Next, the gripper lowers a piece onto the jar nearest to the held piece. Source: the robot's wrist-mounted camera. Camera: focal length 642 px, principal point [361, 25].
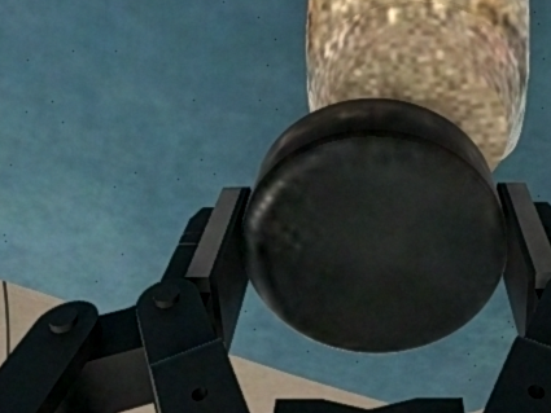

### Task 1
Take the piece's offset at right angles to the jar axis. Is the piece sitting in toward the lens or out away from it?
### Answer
out

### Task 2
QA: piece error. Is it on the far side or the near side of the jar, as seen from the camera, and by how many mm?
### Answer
Far side, 8.0 mm

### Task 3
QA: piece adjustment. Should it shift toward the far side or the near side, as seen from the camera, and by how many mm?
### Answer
Near side, 8.0 mm

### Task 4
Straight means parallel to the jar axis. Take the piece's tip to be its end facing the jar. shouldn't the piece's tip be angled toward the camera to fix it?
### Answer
yes

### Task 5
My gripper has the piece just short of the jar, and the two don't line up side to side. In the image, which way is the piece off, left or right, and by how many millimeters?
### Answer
Left, 10.1 mm

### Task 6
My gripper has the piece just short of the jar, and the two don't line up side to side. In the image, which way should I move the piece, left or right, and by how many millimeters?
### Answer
Right, 10.1 mm

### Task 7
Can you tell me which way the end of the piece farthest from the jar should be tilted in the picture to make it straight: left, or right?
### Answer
Left

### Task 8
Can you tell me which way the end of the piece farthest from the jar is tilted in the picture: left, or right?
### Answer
Right
